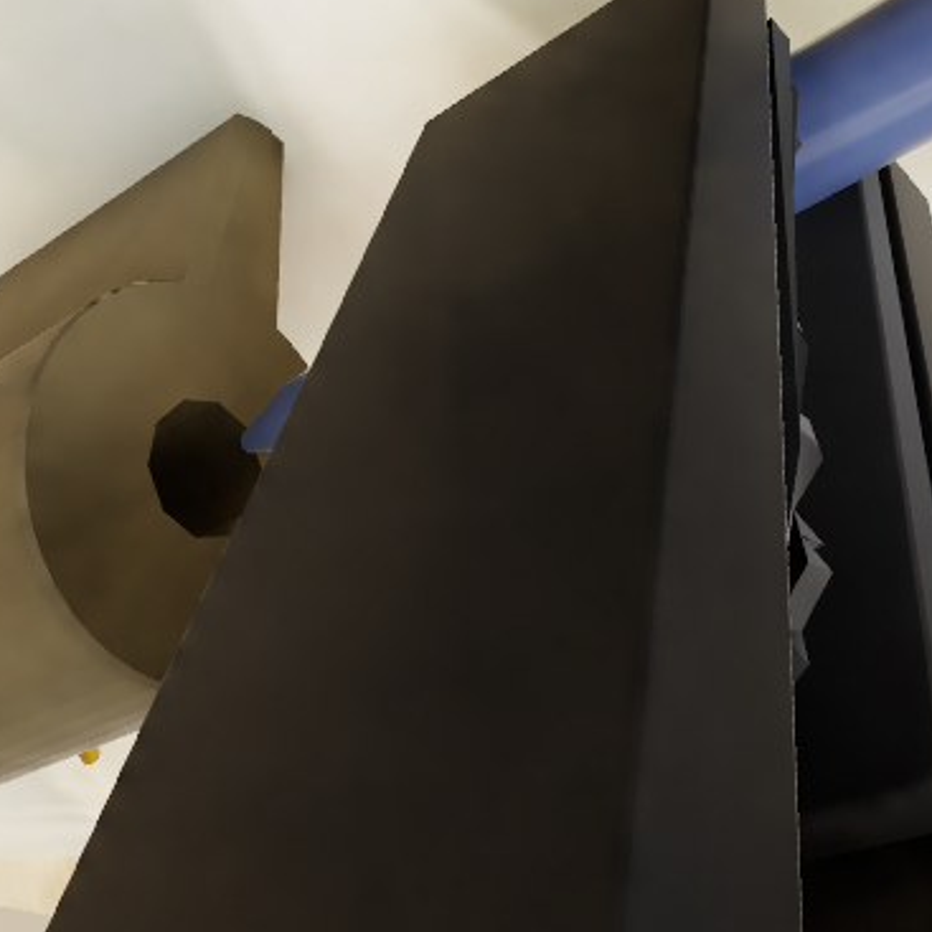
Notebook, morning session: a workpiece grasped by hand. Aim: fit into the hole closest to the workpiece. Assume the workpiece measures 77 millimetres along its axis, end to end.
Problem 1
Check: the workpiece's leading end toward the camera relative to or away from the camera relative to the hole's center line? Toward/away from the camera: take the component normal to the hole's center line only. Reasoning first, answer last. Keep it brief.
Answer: Leading end at (249, 442), hole at (207, 466)
Gap along the axis ≈ 2.0 mm
Pushed straight in, it lands at (234, 449)
Its miss has a component of 32.0 px away from the camera
Scale that way ≈ 8.69 px/mm
Offset = 32.0 / 8.69 = 3.7 mm
Answer: away

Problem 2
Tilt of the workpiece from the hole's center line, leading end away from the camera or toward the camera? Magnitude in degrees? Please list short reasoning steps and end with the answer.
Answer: If it were straight, the workpiece would be seen about 45° from end-on
It's seen about 44° from end-on
Its tail end leans 45 - 44 = 1° toward the camera, so its leading end points away from the camera
Answer: away, 1°

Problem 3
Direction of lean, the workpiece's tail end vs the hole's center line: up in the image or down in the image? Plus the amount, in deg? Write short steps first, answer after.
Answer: Leading end at (249, 442)
50 mm back along its center line: (691, 191)
If it were straight, that would be at (703, 208)
The difference has a component of 20.6 px up in the image
At about 13.73 px/mm, that's 20.6 / 13.73 = 1.5 mm
Its tail end leans asin(1.5 / 50) = 2° that way, so its leading end points down in the image
Answer: up, 2°
